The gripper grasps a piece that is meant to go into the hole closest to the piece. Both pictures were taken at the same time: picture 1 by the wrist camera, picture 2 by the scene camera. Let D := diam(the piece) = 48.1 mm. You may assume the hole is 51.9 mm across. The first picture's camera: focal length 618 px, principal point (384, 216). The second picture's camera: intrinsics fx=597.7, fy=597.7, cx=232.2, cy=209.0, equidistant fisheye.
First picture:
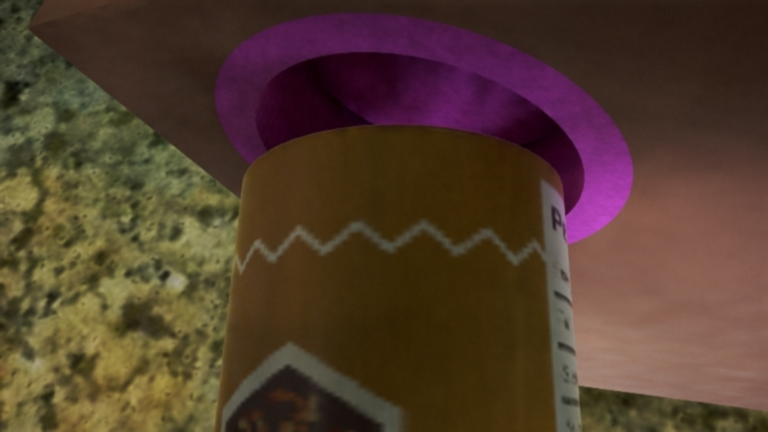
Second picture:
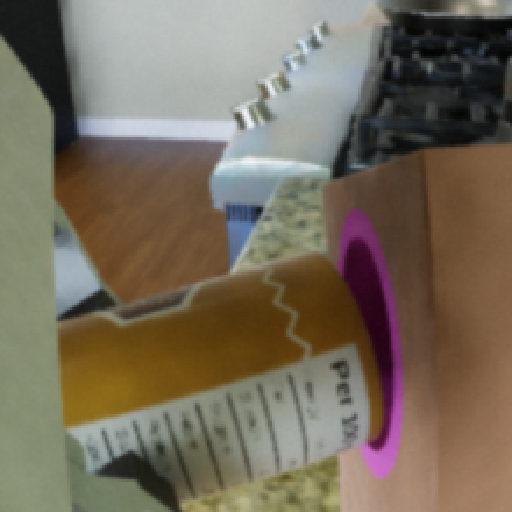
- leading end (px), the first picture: (401, 197)
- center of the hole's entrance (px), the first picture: (413, 166)
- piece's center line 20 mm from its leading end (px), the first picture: (398, 326)
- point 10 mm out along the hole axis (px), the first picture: (398, 221)
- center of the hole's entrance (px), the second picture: (364, 344)
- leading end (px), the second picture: (340, 345)
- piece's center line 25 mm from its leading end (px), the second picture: (240, 378)
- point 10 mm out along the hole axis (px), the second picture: (323, 348)
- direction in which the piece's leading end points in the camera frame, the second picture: [0.95, -0.26, 0.16]
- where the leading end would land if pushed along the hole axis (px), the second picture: (363, 343)
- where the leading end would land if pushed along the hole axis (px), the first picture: (409, 166)

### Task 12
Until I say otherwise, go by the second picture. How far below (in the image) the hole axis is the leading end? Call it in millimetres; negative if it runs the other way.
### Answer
-0.2

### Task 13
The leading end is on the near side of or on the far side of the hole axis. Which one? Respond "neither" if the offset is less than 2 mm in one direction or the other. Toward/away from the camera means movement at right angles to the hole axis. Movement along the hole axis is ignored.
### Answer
neither

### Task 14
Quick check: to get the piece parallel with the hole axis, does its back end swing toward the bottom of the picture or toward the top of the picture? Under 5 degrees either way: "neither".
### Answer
up

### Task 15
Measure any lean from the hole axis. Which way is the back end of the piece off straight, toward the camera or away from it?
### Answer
Toward the camera, by 6°.

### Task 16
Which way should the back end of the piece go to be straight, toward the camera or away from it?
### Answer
Away from the camera, by 6°.
